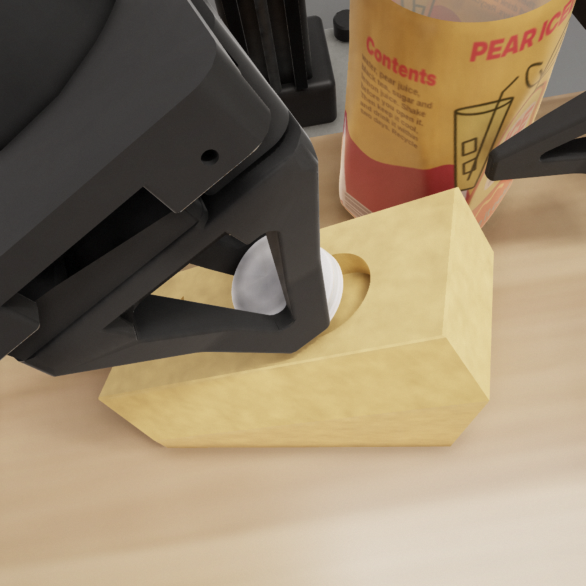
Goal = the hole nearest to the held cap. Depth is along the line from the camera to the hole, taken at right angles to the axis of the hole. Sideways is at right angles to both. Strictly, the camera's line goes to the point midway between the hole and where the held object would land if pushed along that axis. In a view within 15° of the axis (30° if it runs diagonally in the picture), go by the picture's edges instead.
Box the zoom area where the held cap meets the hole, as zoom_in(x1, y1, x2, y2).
zoom_in(220, 220, 430, 430)
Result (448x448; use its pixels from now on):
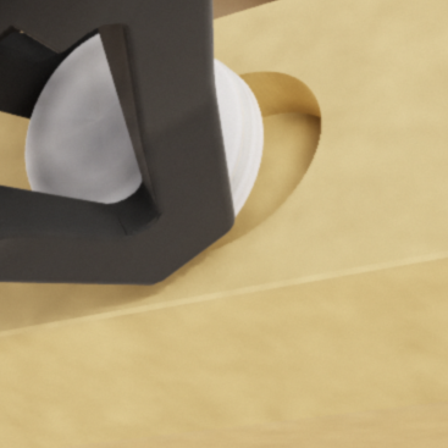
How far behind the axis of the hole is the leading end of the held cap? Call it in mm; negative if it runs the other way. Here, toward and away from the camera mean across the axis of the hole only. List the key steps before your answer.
Leading end at [174, 161], hole at [216, 161]
Gap along the axis ≈ 7.1 mm
Pushed straight in, it lands at [200, 192]
Its miss has a component of 14.2 px toward the viewer
Scale that way ≈ 4.27 px/mm
Offset = 14.2 / 4.27 = 3.3 mm
Answer: -3.3
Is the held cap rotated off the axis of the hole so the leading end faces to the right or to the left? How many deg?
right, 14°
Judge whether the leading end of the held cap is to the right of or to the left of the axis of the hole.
left
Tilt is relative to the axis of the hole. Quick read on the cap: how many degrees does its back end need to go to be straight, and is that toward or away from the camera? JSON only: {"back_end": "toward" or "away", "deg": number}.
{"back_end": "away", "deg": 12}
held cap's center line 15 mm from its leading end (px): [105, 123]
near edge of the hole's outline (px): [266, 219]
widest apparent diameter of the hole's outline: 236 px
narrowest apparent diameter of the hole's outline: 142 px
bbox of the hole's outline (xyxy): [117, 71, 320, 257]
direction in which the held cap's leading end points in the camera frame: [0.61, 0.34, 0.71]
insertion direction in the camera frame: [0.53, 0.62, 0.58]
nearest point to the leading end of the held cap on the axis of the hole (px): [190, 130]
